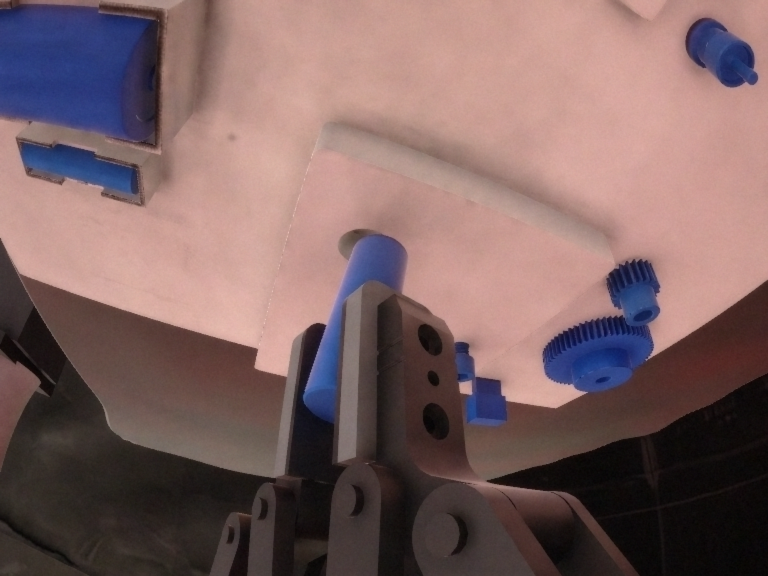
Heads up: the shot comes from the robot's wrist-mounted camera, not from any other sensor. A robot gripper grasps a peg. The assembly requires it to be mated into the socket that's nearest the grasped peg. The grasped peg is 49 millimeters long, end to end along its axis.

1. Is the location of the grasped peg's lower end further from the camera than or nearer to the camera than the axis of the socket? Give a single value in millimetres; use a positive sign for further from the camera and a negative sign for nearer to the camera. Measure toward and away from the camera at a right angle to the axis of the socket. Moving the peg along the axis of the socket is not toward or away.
-7.3
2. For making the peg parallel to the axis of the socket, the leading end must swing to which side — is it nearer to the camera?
yes
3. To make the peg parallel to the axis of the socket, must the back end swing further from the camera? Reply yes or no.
yes
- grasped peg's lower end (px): [380, 256]
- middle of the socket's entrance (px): [365, 248]
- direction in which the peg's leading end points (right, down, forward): [0.16, -0.68, 0.72]
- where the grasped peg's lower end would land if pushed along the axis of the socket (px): [382, 234]
